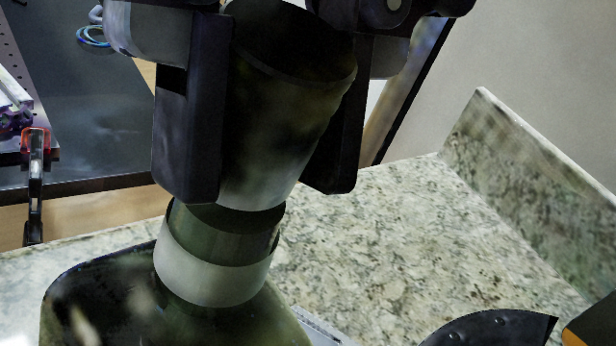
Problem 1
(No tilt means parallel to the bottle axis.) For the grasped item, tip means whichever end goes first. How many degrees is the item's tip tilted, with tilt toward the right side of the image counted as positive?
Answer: -5°
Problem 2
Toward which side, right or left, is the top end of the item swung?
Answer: right
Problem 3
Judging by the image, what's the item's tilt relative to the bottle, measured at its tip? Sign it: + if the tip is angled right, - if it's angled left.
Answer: -5°
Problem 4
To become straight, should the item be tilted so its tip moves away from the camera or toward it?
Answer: It should be tilted so its tip moves toward the camera.
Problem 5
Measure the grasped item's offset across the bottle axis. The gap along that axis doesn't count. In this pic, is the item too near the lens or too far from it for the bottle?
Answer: Too far
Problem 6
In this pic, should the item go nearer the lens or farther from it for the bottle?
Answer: Nearer
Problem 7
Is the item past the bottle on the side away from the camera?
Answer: Yes
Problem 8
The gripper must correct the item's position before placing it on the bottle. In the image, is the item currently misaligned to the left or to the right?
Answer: To the left
